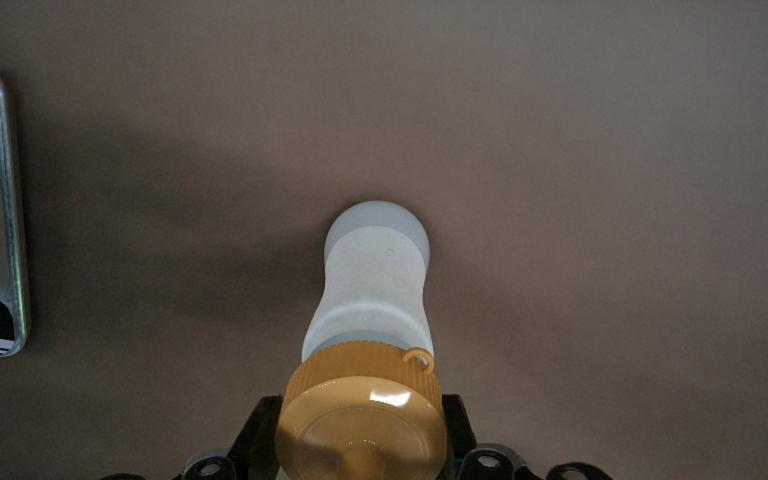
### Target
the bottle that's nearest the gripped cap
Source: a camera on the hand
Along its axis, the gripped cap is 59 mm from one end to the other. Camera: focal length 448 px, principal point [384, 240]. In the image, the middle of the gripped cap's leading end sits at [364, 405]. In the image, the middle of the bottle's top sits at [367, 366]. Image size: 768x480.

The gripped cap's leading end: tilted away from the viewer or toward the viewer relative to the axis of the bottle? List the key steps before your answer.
If it were straight, the gripped cap would be seen about 39° from end-on
It's seen about 42° from end-on
Its rear end leans 42 - 39 = 3° away from the viewer, so its leading end points toward the viewer
So: Toward
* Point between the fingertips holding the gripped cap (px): [366, 421]
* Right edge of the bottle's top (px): [431, 371]
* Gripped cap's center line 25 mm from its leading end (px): [360, 468]
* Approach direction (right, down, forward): [0.02, -0.31, 0.95]
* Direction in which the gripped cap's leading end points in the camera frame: [0.00, -0.38, 0.93]
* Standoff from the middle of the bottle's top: 23.3 mm
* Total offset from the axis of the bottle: 0.2 mm
